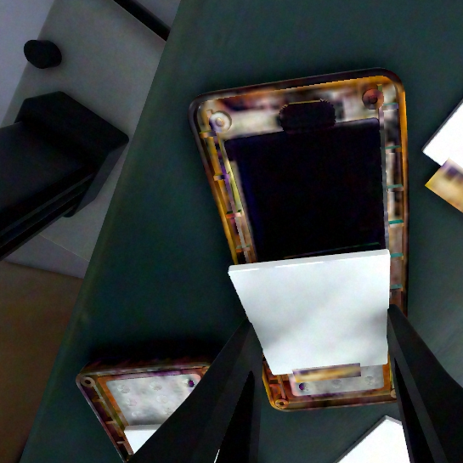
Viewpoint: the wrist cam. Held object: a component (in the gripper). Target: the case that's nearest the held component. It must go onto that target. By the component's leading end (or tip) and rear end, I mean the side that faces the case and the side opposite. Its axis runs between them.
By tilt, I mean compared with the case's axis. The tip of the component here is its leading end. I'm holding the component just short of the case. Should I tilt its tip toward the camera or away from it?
Away from the camera.

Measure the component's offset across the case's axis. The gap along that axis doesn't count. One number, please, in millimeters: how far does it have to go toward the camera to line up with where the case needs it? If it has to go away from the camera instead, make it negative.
+7.2 mm

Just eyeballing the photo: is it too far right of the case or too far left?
It's too far left.

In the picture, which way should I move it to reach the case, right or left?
right
